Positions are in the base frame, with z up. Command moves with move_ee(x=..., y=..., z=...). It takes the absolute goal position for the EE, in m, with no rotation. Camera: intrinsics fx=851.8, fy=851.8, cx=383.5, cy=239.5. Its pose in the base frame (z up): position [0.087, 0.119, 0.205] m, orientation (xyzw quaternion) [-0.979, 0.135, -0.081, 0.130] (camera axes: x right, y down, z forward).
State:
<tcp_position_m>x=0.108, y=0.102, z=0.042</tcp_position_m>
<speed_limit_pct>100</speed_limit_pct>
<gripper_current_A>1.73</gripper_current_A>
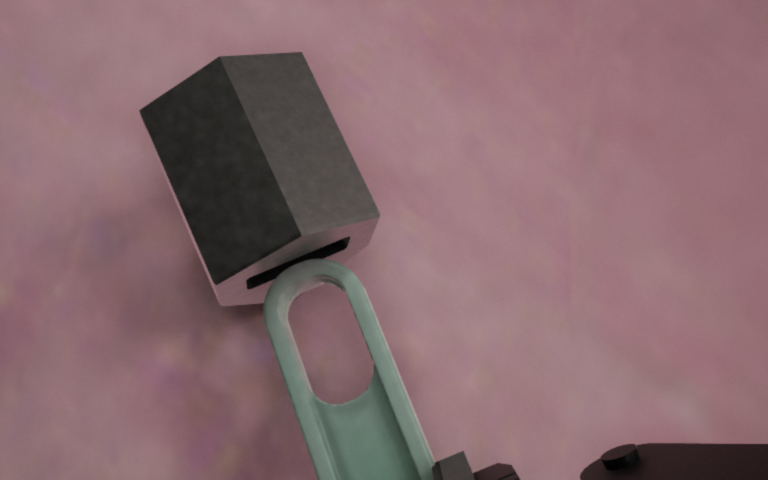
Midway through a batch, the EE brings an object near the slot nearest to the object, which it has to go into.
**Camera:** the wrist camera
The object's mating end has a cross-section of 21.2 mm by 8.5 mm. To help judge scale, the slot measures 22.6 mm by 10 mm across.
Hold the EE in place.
move_ee(x=0.108, y=0.102, z=0.042)
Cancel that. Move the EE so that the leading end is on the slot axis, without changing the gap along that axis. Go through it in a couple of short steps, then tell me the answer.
Now at x=0.108, y=0.102, z=0.042
Move by x=0.000, y=0.000, z=0.001
x: 0.108 + 0.000 = 0.108
y: 0.102 + 0.000 = 0.102
z: 0.042 + 0.001 = 0.043
So: move_ee(x=0.108, y=0.102, z=0.043)
